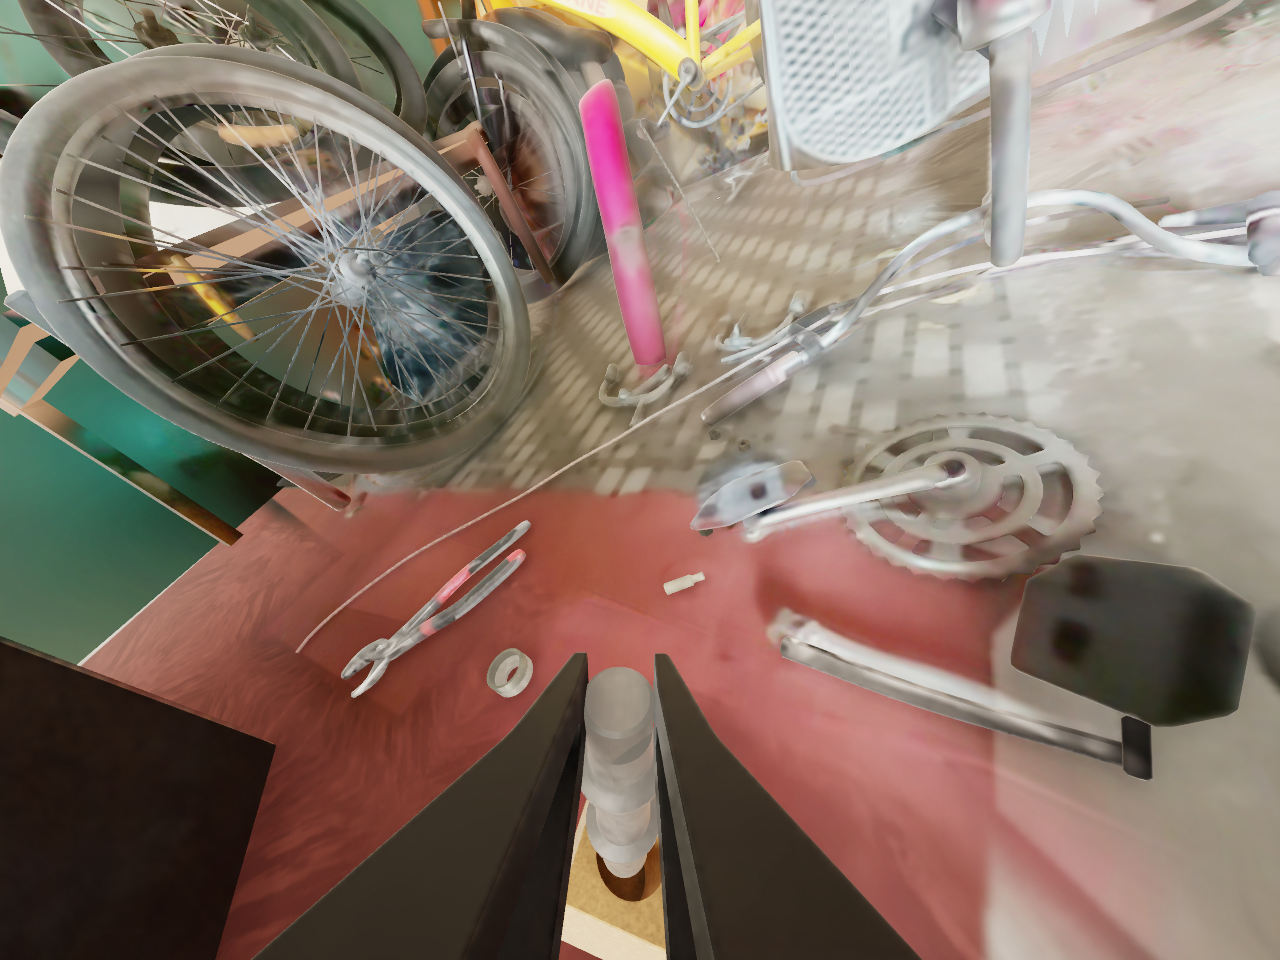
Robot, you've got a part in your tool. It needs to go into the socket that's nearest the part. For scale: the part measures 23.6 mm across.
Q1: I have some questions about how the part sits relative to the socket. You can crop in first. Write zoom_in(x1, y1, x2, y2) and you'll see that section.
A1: zoom_in(480, 660, 780, 960)
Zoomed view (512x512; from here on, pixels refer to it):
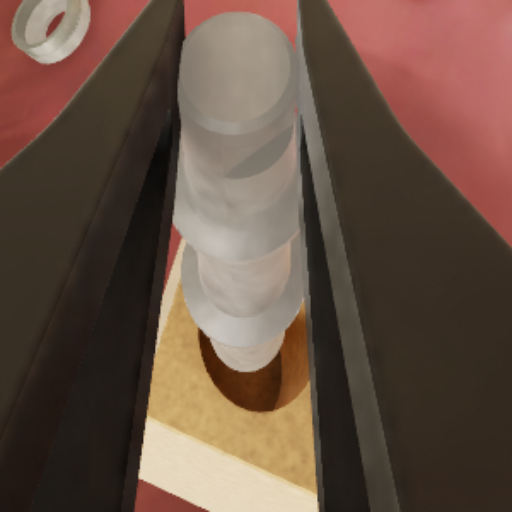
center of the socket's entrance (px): (259, 327)
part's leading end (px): (247, 322)
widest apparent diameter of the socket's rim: 160 px
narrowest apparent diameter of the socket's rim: 121 px
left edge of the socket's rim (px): (198, 323)
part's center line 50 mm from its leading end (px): (243, 230)
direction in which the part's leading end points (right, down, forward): [-0.01, 0.81, 0.59]
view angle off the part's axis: 14.3°
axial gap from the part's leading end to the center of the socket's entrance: 5.7 mm
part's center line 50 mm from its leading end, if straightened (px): (308, 241)
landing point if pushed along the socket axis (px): (241, 330)
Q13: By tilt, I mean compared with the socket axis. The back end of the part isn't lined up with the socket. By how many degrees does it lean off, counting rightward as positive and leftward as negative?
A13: -13.0°
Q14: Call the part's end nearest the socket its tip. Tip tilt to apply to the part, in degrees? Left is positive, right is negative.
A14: +13.0°
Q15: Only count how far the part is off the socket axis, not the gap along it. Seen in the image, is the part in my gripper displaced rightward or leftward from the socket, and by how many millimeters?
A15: Leftward, 4.0 mm
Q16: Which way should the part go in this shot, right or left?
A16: It should go right.
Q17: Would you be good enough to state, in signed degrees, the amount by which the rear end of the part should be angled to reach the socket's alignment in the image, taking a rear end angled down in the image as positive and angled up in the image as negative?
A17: +1.5°
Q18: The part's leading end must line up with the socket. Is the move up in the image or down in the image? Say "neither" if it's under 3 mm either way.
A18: neither
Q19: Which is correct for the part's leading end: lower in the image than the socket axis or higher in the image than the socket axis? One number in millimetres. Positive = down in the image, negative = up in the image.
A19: 0.7
